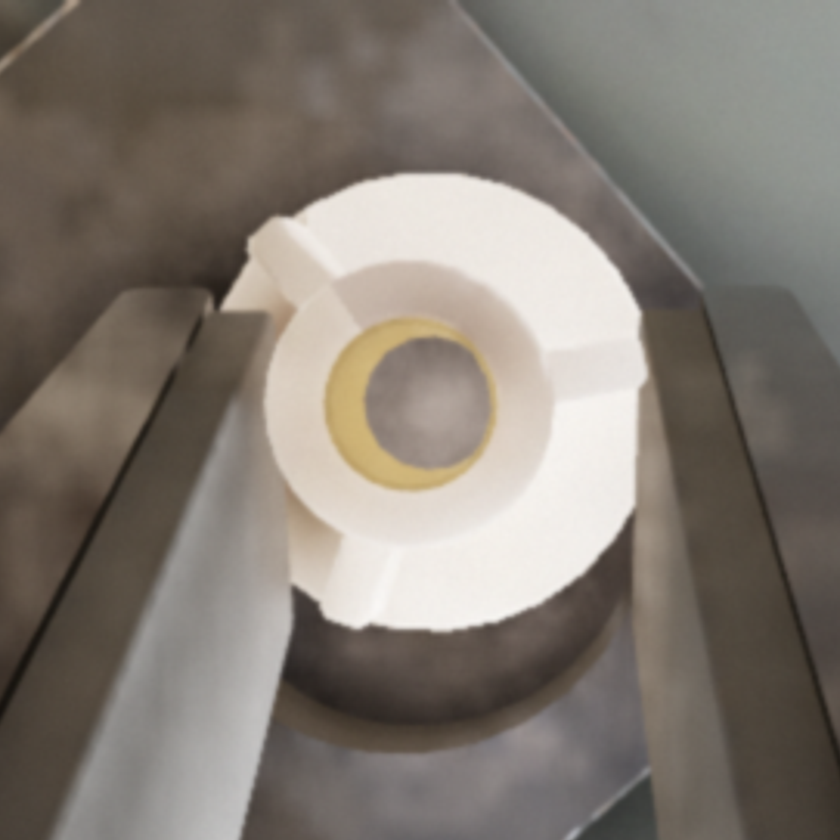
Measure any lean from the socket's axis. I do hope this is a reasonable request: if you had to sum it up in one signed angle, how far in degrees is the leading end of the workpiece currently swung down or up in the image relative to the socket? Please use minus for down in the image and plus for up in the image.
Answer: +2°
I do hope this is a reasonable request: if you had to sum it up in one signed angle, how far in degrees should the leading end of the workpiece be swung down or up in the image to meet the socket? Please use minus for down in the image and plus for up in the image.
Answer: -2°
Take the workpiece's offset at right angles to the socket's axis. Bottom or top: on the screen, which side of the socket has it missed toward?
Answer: top
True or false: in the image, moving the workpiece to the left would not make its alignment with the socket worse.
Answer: True
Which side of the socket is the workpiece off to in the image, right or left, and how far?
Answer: Right, 2.0 mm
